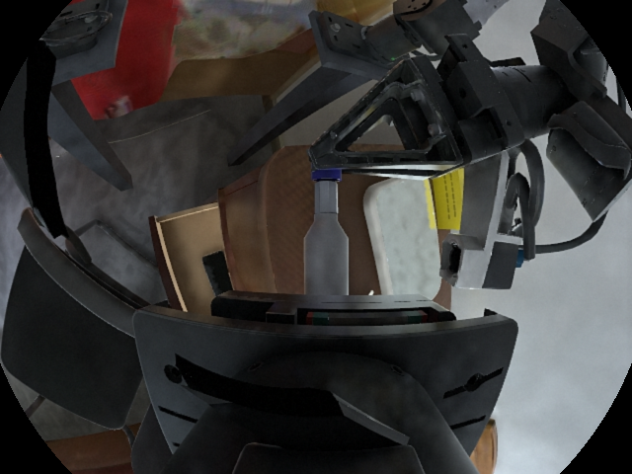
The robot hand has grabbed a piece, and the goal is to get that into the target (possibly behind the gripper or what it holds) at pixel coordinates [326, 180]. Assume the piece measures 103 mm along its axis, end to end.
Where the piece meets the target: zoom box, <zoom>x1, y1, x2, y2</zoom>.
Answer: <zoom>260, 160, 380, 280</zoom>
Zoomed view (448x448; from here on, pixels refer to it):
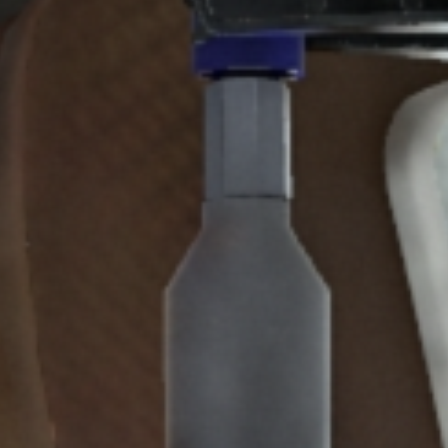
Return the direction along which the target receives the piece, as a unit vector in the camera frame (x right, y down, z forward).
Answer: [0.00, -0.99, -0.11]
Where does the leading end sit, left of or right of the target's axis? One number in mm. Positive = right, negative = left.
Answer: -0.2
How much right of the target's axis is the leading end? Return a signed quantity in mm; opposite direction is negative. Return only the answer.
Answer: -0.2
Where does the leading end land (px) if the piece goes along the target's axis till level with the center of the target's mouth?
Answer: (247, 76)
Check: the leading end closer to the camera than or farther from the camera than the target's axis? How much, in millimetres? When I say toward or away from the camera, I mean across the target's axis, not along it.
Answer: Can't tell exactly from this view: probably between 2.0 mm closer and 17.0 mm farther. A closer look or another angle would help.
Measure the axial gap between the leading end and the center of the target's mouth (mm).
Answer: 2.0
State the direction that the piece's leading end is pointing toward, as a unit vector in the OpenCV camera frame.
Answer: [-0.01, -1.00, 0.03]
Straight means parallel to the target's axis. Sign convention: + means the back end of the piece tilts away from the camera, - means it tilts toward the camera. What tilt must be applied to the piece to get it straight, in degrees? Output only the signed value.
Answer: +8.4
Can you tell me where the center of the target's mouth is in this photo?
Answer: (248, 74)
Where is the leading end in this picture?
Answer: (247, 88)
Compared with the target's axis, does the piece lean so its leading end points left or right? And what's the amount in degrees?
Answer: 0.6 deg left
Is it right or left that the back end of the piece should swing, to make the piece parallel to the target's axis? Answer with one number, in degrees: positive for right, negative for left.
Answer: -0.6
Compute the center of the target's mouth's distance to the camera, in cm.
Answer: 14.0 cm
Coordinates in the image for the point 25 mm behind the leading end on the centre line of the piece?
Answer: (249, 242)
